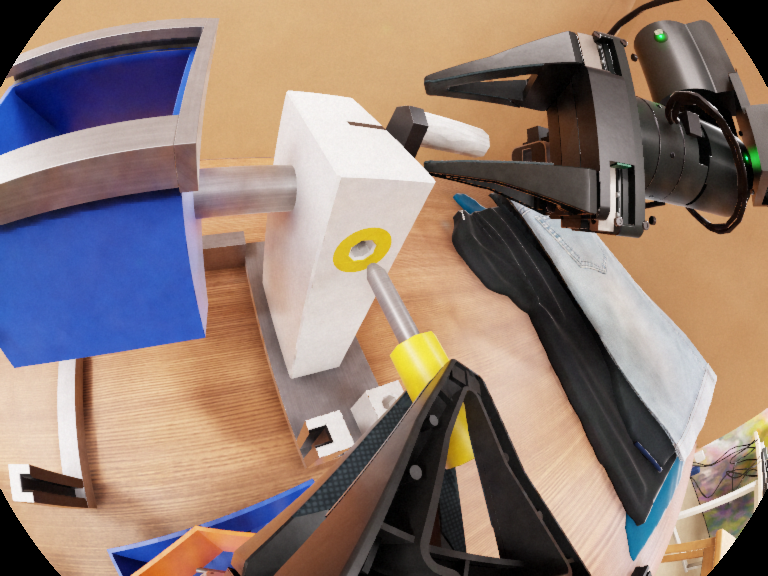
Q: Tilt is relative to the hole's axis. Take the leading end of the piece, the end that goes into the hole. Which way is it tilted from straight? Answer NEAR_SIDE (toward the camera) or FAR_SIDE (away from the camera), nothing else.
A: FAR_SIDE
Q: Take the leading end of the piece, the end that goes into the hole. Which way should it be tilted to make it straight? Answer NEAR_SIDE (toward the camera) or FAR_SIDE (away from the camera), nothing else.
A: NEAR_SIDE
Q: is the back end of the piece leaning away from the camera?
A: no
